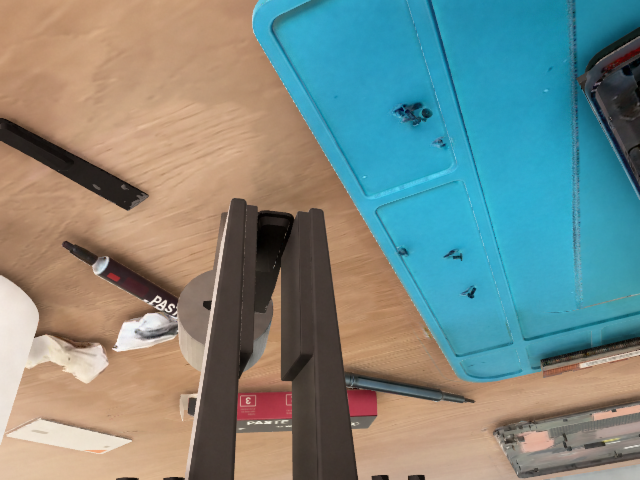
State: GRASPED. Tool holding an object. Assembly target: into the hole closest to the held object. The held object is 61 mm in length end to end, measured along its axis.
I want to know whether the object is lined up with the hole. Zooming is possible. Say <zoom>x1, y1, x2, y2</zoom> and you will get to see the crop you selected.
<zoom>160, 190, 350, 380</zoom>
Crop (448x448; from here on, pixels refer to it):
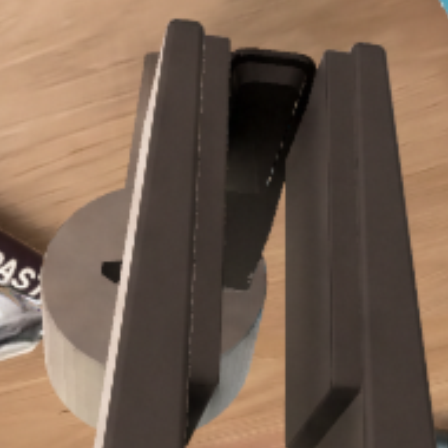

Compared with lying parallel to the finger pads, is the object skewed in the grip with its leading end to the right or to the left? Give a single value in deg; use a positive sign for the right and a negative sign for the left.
0

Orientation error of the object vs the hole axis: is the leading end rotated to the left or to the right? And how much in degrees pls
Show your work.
Leading end at (198, 291)
50 mm back along its center line: (260, 111)
If it were straight, that would be at (227, 83)
The difference has a component of 35.3 px to the right
At about 8.26 px/mm, that's 35.3 / 8.26 = 4.3 mm
Its back end leans asin(4.3 / 50) = 5° that way, so its leading end points to the left
Answer: 5° left

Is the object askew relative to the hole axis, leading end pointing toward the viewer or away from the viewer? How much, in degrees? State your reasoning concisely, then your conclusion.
If it were straight, the object would be seen about 31° from end-on
It's seen about 27° from end-on
Its back end leans 31 - 27 = 4° toward the viewer, so its leading end points away from the viewer
Answer: 4° away

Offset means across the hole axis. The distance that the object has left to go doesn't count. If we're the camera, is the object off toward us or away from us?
toward us

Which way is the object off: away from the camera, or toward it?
toward
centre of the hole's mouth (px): (156, 274)
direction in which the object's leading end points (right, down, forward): [-0.27, 0.55, 0.79]
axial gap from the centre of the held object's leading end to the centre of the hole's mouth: 13.3 mm
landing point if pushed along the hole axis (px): (192, 332)
